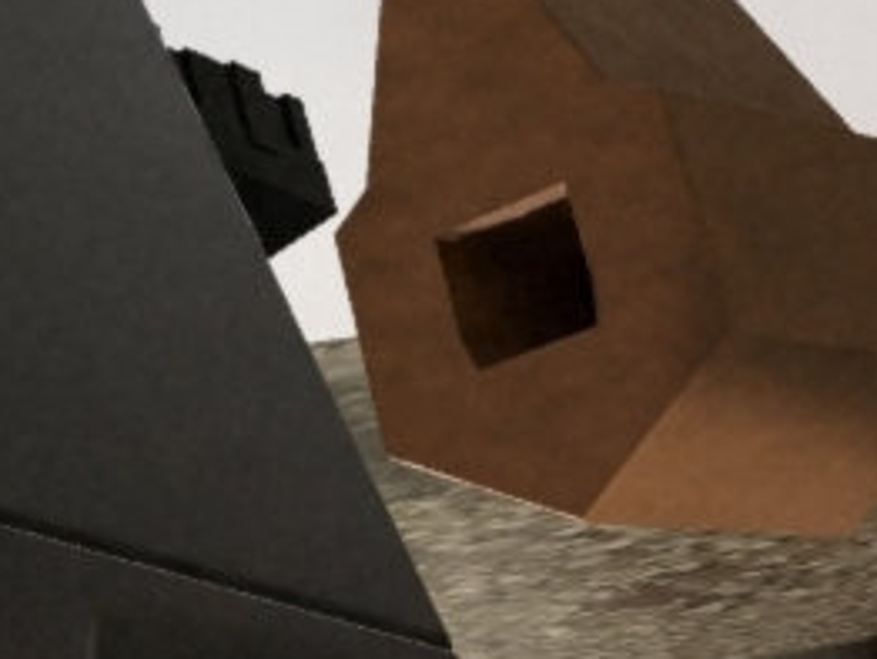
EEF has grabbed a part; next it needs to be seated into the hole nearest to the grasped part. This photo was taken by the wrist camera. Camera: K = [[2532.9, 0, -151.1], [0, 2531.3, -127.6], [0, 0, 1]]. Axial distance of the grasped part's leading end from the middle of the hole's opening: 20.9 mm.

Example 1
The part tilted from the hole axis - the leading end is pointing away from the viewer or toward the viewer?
toward
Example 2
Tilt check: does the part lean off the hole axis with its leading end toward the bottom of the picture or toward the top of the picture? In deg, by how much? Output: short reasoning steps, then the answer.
Leading end at (274, 194)
10 mm back along its center line: (130, 131)
If it were straight, that would be at (131, 171)
The difference has a component of 39.3 px toward the top of the picture
At about 21.51 px/mm, that's 39.3 / 21.51 = 1.8 mm
Its back end leans asin(1.8 / 10) = 10° that way, so its leading end points toward the bottom of the picture
=> 10° down
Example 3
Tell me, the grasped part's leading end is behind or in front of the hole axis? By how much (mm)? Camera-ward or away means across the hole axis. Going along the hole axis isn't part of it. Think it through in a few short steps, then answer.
Leading end at (274, 194), hole at (516, 279)
Gap along the axis ≈ 20.9 mm
Pushed straight in, it lands at (531, 234)
Its miss has a component of 9.9 px toward the viewer
Scale that way ≈ 15.57 px/mm
Offset = 9.9 / 15.57 = 0.6 mm
=> 0.6 mm in front
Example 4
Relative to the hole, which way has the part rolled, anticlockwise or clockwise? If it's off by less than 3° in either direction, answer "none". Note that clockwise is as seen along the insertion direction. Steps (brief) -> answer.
Across its leading end, its midline runs from (223, 229) to (327, 157)
Matched to the hole, that would run from (221, 217) to (329, 169)
So it's rolled about 11° anticlockwise
=> anticlockwise
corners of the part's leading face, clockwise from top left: (209, 174), (310, 101), (344, 215), (238, 286)
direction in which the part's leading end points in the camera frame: [0.77, 0.36, 0.53]
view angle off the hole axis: 36°
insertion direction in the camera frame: [0.77, 0.18, 0.61]
